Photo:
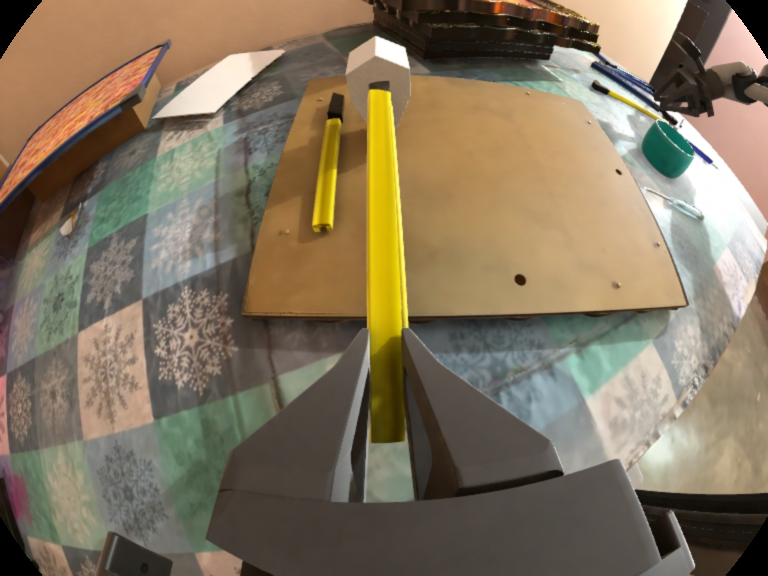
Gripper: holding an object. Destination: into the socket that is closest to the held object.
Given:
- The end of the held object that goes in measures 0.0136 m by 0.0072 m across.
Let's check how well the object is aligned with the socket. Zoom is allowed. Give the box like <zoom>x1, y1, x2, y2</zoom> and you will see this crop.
<zoom>310, 50, 430, 170</zoom>
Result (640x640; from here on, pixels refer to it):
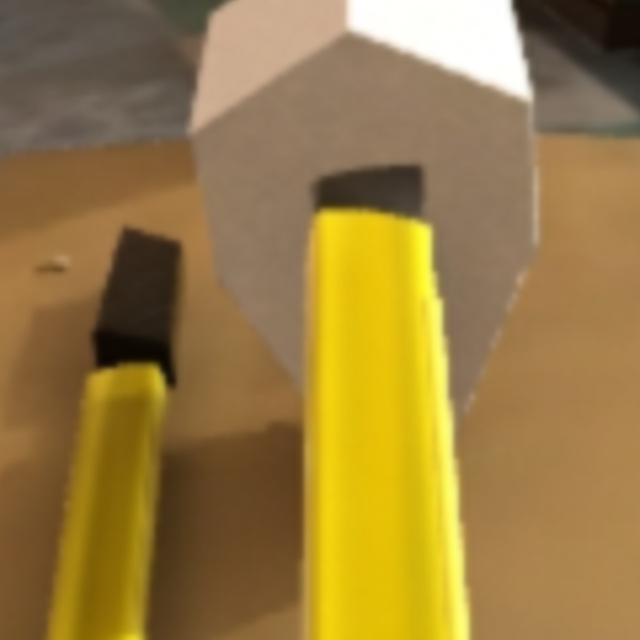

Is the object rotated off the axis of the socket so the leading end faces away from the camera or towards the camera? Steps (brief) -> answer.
If it were straight, the object would be seen about 28° from end-on
It's seen about 37° from end-on
Its rear end leans 37 - 28 = 9° away from the camera, so its leading end points towards the camera
Answer: Towards

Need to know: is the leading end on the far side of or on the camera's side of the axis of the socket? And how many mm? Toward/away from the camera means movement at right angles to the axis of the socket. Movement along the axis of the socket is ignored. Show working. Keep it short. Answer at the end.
Leading end at [369, 234], socket at [369, 194]
Gap along the axis ≈ 26.8 mm
Pushed straight in, it lands at [367, 138]
Its miss has a component of 55.8 px towards the camera
Scale that way ≈ 6.69 px/mm
Offset = 55.8 / 6.69 = 8.3 mm
Answer: Camera's side, 8.3 mm

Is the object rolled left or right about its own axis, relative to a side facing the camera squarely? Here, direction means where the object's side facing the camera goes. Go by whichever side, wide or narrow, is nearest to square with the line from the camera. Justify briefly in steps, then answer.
Across its leading end, its midline runs from [311, 227] to [427, 242]
Square to the camera, that would run from [311, 236] to [428, 233]
So it's rolled about 12° right
Answer: Right

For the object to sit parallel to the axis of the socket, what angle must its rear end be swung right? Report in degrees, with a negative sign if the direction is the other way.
0

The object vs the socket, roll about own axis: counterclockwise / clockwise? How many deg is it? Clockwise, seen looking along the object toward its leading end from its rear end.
Clockwise, 16°

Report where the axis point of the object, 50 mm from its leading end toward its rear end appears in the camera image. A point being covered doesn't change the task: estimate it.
[378, 552]

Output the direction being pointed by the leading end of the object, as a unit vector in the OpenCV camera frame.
[-0.02, -0.96, 0.28]

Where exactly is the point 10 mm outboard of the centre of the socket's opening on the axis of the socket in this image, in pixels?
[370, 229]

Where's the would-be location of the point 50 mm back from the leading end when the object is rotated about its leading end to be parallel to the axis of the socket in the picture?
[374, 492]

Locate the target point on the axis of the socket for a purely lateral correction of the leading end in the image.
[371, 295]

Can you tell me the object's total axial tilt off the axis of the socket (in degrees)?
9°
